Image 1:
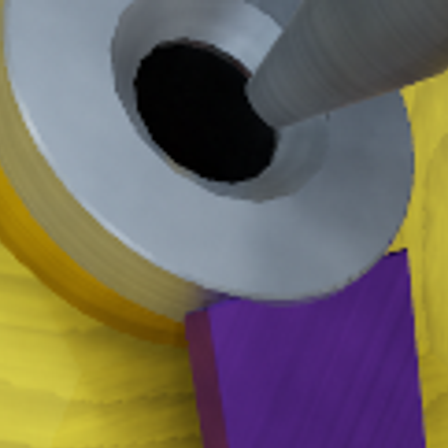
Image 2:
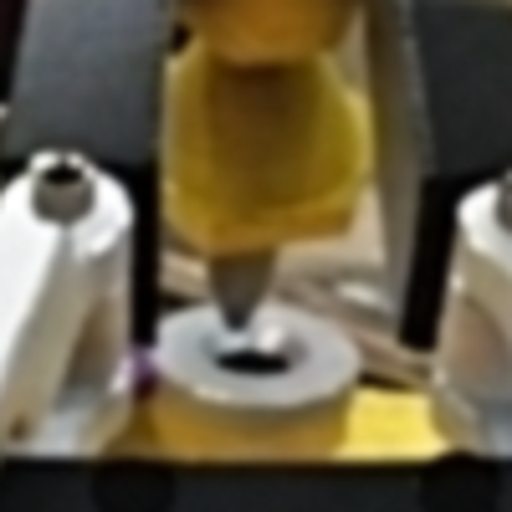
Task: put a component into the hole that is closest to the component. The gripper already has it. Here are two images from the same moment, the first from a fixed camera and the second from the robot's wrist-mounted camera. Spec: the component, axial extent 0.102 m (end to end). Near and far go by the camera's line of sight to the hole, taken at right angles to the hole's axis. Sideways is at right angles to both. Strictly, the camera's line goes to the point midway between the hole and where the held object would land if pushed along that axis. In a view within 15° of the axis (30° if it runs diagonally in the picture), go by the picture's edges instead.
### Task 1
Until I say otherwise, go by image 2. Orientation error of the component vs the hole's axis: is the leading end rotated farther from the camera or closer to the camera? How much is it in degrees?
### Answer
Farther, 24°

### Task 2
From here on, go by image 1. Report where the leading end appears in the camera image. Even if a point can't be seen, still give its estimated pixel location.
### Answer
(265, 104)

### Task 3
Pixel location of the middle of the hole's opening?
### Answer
(223, 92)

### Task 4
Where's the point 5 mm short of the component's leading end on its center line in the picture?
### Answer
(318, 64)

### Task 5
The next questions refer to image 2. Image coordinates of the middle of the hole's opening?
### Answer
(254, 349)

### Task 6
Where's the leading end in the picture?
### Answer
(235, 323)

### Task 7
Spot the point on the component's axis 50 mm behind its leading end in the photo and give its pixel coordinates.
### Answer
(258, 58)

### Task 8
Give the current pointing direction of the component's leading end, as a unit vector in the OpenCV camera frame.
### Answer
[-0.09, 0.79, 0.61]

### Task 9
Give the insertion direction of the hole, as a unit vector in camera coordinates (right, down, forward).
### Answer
[-0.09, 0.97, 0.22]

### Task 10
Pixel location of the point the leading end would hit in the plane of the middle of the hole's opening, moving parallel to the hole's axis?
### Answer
(234, 347)

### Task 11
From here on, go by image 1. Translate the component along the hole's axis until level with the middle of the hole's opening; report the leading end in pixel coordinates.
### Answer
(242, 131)

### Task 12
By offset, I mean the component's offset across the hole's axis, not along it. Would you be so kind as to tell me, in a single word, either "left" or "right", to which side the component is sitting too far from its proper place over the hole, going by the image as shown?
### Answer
right

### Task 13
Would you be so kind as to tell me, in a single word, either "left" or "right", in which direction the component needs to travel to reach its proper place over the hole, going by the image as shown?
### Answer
left
